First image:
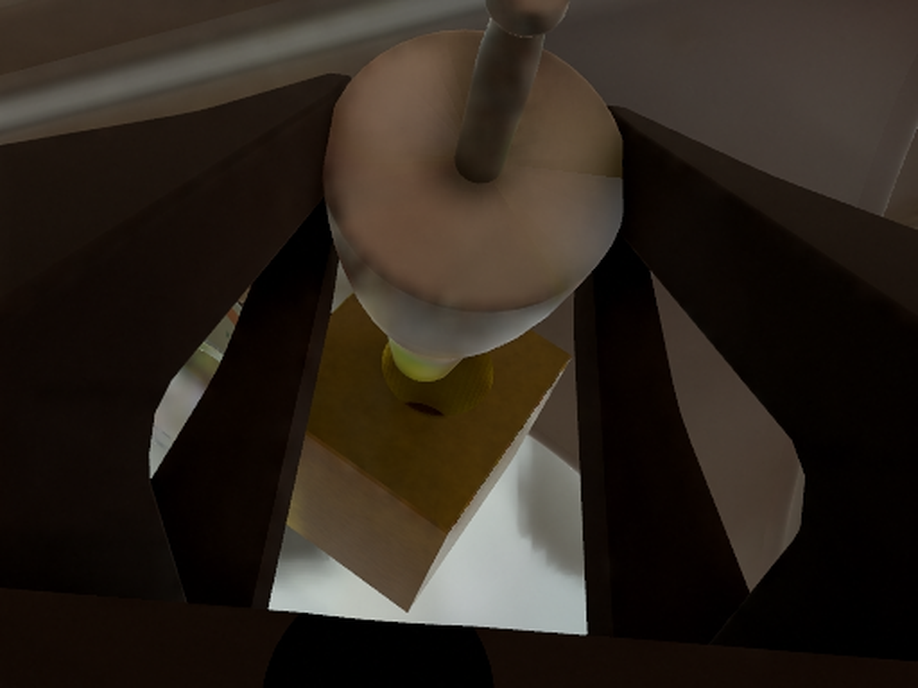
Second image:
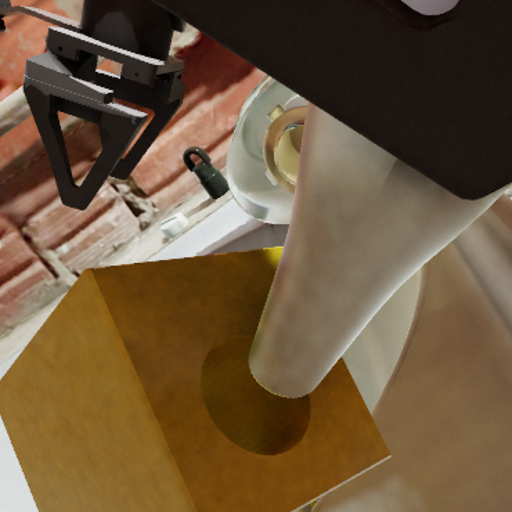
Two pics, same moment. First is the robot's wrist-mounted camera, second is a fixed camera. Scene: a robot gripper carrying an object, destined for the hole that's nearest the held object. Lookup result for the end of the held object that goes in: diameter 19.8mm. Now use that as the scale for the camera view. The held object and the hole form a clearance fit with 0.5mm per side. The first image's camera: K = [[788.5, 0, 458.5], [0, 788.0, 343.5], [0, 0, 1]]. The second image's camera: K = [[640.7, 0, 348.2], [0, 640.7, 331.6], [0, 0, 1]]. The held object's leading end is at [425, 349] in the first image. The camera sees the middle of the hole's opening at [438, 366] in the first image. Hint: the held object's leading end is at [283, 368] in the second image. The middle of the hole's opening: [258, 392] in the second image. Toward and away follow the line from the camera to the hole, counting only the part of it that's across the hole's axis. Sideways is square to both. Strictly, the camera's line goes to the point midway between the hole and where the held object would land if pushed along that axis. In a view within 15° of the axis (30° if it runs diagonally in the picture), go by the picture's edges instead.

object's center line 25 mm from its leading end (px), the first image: [437, 306]
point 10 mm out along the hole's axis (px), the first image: [448, 336]
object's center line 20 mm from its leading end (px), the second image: [331, 279]
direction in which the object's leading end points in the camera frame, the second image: [-0.40, 0.65, 0.64]
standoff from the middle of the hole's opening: 4.5 mm
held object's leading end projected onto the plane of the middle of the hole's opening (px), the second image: [267, 379]
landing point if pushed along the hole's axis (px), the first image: [421, 363]

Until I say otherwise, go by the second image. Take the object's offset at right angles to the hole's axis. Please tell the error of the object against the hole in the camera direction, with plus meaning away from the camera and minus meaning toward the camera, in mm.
+3.1 mm

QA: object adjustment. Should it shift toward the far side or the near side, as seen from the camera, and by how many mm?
Near side, 3.1 mm

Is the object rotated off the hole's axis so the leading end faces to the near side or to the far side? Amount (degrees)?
3° to the far side

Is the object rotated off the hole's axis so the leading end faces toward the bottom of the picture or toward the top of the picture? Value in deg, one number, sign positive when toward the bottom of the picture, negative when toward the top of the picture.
18

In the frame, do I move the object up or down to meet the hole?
down

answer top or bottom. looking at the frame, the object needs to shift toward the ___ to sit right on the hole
bottom
